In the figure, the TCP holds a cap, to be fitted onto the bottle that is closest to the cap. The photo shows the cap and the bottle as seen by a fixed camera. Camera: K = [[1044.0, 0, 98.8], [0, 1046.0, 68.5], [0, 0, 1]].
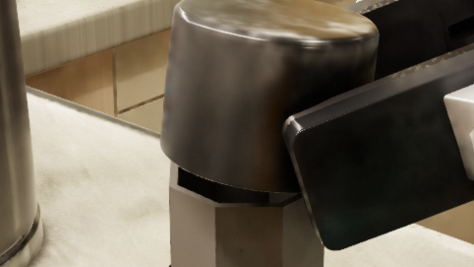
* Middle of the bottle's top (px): [245, 172]
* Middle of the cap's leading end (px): [259, 154]
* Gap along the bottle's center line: 6 mm

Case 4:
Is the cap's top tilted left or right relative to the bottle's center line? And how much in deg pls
Right, 6.6°

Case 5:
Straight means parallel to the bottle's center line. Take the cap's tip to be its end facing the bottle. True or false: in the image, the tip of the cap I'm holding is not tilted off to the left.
False

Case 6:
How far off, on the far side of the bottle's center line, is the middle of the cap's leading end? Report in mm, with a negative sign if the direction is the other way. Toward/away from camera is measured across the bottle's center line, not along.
-6

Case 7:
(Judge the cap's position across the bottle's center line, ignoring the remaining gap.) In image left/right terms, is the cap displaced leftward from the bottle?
No

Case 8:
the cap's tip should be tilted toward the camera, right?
no
